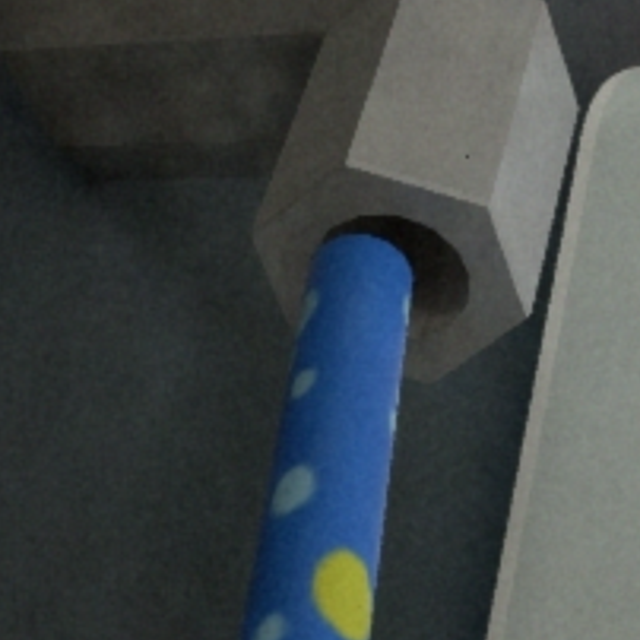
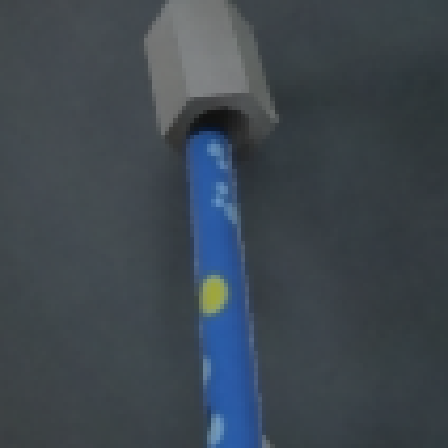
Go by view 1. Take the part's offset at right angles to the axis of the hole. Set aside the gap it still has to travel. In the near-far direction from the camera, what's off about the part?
It's too near the camera.
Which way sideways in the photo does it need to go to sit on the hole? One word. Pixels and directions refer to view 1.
right
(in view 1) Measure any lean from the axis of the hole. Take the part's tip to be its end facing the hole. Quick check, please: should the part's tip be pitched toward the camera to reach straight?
Yes
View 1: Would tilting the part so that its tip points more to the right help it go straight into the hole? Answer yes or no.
yes
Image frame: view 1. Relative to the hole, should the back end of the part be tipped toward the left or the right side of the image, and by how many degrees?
Toward the left side, 5 degrees
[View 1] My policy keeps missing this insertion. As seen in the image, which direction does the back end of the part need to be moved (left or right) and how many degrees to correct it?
Left, 5 degrees
